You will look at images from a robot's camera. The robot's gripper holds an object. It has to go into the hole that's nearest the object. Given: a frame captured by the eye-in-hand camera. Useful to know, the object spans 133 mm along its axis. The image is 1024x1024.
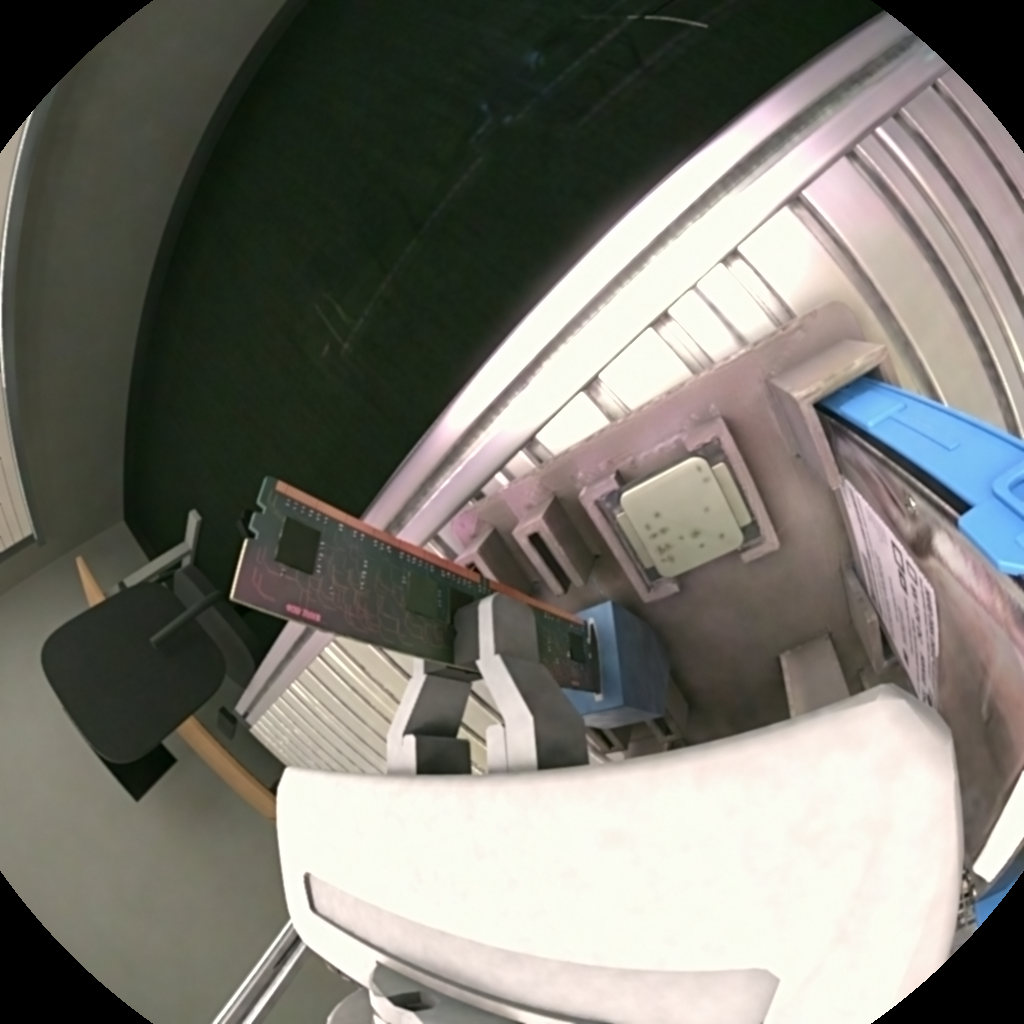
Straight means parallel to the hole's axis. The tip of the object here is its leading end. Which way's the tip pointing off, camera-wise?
Away from the camera.
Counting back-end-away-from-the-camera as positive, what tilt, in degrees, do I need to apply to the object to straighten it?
2.5 degrees
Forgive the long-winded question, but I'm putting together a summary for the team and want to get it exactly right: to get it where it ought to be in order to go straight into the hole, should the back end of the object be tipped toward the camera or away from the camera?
Away
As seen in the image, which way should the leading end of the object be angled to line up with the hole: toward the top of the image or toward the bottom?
bottom
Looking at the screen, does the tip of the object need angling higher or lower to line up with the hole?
Lower
